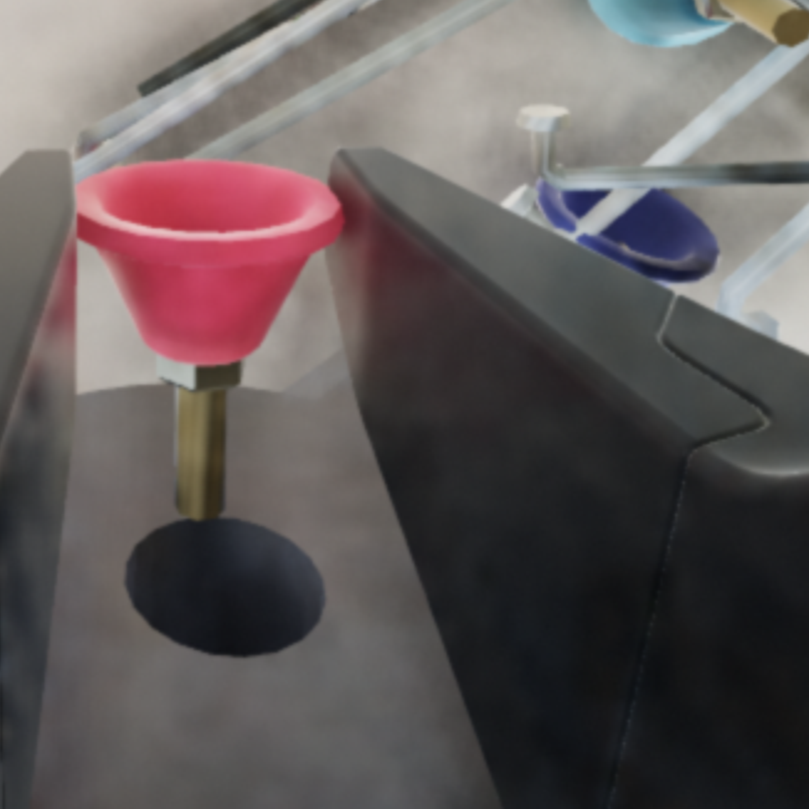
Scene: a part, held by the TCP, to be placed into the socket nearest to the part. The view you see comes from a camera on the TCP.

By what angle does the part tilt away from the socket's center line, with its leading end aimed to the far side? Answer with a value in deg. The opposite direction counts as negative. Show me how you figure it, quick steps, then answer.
Leading end at (199, 506)
20 mm back along its center line: (202, 290)
If it were straight, that would be at (212, 303)
The difference has a component of 13.9 px to the far side
At about 5.84 px/mm, that's 13.9 / 5.84 = 2.4 mm
Its back end leans asin(2.4 / 20) = 7° that way, so its leading end points to the near side
Answer: -7
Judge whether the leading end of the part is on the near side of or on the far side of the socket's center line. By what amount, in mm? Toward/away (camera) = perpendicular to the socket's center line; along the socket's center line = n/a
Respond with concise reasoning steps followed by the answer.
Leading end at (199, 506), socket at (224, 581)
Gap along the axis ≈ 4.9 mm
Pushed straight in, it lands at (196, 553)
Its miss has a component of 24.6 px to the far side
Scale that way ≈ 7.82 px/mm
Offset = 24.6 / 7.82 = 3.1 mm
Answer: 3.1 mm to the far side
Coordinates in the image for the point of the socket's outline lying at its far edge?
(227, 517)
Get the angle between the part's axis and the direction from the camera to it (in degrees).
60
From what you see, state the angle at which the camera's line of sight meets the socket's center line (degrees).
50
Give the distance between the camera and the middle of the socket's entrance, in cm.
12.1 cm
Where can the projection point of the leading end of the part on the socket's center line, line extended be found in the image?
(227, 534)
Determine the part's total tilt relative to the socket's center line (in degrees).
7
